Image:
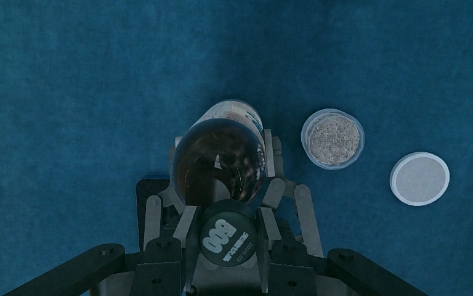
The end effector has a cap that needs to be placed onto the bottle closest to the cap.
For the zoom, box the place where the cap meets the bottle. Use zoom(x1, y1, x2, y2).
zoom(150, 126, 320, 296)
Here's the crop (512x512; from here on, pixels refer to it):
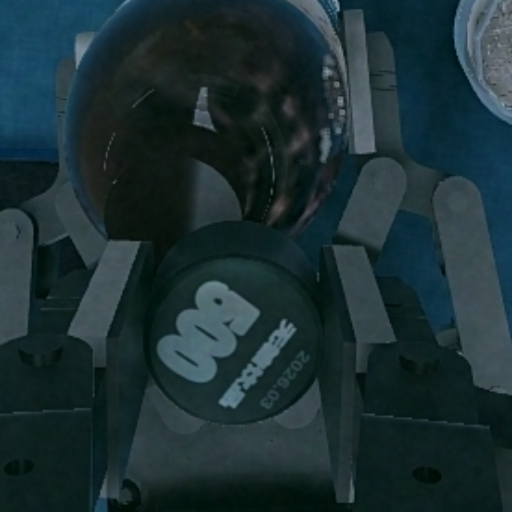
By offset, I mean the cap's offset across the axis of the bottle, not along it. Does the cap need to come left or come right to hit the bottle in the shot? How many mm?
Left, 13.8 mm
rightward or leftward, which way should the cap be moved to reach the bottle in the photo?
leftward
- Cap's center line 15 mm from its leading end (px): [234, 342]
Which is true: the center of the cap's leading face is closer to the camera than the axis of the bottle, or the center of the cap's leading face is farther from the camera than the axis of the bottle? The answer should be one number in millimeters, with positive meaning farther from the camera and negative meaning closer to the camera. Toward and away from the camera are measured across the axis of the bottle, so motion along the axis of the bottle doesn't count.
7.1
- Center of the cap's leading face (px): [235, 299]
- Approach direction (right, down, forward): [0.06, -0.25, 0.97]
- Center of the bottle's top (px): [172, 220]
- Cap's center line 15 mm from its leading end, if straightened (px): [227, 347]
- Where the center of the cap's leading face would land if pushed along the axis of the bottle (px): [239, 276]
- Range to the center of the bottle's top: 17.0 cm
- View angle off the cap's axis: 24.7°
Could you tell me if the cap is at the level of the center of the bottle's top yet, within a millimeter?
No
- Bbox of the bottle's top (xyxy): [103, 154, 242, 283]
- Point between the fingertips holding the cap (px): [234, 317]
